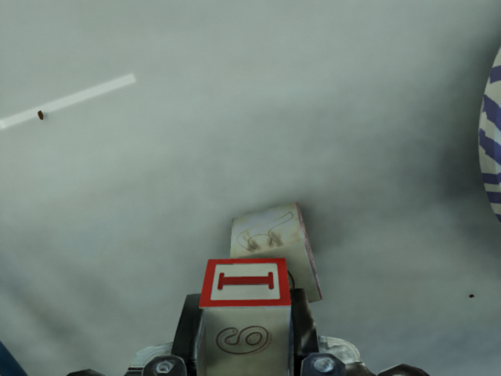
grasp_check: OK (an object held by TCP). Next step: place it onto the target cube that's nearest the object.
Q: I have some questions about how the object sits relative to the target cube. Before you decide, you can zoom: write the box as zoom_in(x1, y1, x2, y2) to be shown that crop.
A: zoom_in(140, 136, 380, 376)
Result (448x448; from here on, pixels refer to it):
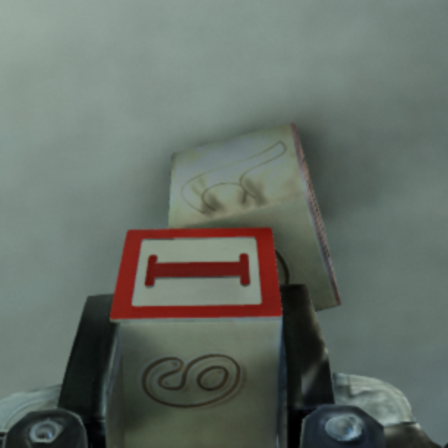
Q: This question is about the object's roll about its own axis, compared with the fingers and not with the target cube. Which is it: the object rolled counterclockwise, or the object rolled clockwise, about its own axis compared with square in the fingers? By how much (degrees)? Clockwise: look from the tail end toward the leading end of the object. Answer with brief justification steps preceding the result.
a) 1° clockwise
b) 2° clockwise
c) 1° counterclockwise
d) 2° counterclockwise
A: Across its leading end, its midline runs from x=129, y=290 to x=269, y=290
Square in the fingers, that would run from x=129, y=292 to x=269, y=288
So it's rolled about 2° clockwise
=> b
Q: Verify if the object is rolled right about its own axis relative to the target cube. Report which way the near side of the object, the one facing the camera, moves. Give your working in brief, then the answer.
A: Across its leading end, its midline runs from x=129, y=290 to x=269, y=290
Matched to the target cube, that would run from x=132, y=307 to x=267, y=273
So it's rolled about 17° right
=> Yes
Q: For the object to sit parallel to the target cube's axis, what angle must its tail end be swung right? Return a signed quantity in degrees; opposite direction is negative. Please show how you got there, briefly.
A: Leading end at x=199, y=290
20 mm back along its center line: x=198, y=353
If it were straight, that would be at x=199, y=360
The difference has a component of 0.3 px left
At about 5.32 px/mm, that's 0.3 / 5.32 = 0.1 mm
Its tail end leans asin(0.1 / 20) = 0° that way
=> 0
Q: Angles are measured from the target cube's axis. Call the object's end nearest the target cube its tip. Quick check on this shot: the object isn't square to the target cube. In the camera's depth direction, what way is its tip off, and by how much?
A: Away from the camera, 5°
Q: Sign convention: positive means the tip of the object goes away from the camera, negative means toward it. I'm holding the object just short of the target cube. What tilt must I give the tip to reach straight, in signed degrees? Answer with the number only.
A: -5
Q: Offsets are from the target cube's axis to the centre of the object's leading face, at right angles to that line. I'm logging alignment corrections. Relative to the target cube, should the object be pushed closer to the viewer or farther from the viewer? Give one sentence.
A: It should be pushed closer to the viewer.
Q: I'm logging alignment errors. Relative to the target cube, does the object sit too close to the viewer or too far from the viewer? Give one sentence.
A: It sits too far from the viewer.
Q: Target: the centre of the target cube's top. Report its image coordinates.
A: x=257, y=269
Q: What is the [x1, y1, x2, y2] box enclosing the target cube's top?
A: [166, 193, 342, 338]
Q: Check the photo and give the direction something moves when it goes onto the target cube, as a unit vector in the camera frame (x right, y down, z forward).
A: [-0.01, -0.44, 0.90]
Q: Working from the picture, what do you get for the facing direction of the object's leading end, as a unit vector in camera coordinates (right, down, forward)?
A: [0.00, -0.37, 0.93]
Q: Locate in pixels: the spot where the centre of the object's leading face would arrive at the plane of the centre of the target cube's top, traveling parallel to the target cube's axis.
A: x=199, y=283
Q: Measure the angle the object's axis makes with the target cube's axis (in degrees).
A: 5°
